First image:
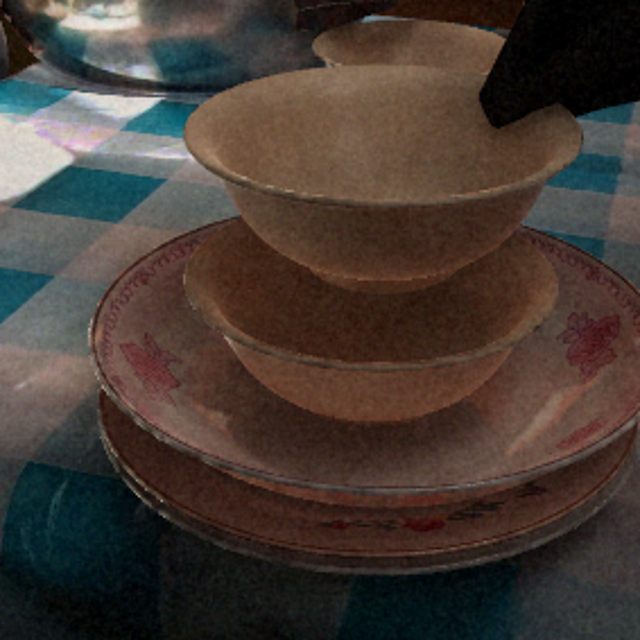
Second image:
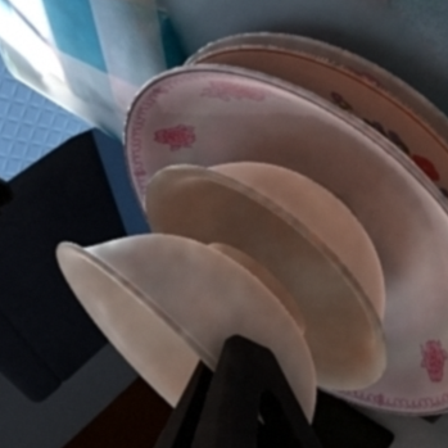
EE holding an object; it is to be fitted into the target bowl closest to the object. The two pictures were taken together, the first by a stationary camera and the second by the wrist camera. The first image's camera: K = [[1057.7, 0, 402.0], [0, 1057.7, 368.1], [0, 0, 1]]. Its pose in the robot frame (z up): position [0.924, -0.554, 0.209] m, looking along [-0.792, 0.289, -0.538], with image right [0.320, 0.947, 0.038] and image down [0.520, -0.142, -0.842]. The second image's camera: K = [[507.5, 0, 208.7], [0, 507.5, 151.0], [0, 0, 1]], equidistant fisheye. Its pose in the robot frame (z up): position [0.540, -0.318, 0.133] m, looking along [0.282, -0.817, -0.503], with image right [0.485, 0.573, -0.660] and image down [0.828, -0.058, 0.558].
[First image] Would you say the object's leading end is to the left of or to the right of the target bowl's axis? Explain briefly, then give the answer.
Leading end at [383, 256], target bowl at [374, 269]
Gap along the axis ≈ 2.9 mm
Pushed straight in, it lands at [383, 265]
Its miss has a component of 8.9 px to the right
Scale that way ≈ 3.2 px/mm
Offset = 8.9 / 3.2 = 2.8 mm
=> right
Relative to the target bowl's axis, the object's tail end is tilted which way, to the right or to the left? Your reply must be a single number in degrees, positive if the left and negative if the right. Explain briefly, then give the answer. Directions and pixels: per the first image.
Leading end at [383, 256]
30 mm back along its center line: [383, 166]
If it were straight, that would be at [386, 166]
The difference has a component of 2.4 px to the left
At about 3.36 px/mm, that's 2.4 / 3.36 = 0.7 mm
Its tail end leans asin(0.7 / 30) = 1° that way, so its leading end points to the right
=> 1
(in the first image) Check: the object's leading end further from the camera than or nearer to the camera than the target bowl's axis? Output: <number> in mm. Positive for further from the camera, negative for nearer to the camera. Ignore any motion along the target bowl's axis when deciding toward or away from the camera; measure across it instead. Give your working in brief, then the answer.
The first image: leading end at [383, 256], target bowl at [374, 269]
The second image: leading end at [252, 293], target bowl at [253, 291]
Let g be the gap along the axis, d the offset away from the first image's camera, and s the offset to the right in the first image
s ≈ 2.8 mm
In the first image it looks 4.2 mm out along the axis: 0.89 g + 0.46 d = 4.2
In the second image it looks 0.9 mm out along the axis: 0.92 g - 0.31 d - 0.23 s = 0.9
Solving: g = 2.9 mm, d = 3.6 mm
=> 3.6
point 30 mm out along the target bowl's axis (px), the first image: [376, 179]
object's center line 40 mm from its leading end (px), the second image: [175, 370]
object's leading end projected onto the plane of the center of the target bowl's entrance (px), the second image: [257, 287]
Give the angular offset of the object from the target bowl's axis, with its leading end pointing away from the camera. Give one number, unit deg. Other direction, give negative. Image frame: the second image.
-1
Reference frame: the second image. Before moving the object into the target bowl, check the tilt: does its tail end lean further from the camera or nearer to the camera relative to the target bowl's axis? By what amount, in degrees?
further, 1°
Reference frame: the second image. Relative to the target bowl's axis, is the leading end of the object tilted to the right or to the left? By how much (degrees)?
right, 1°
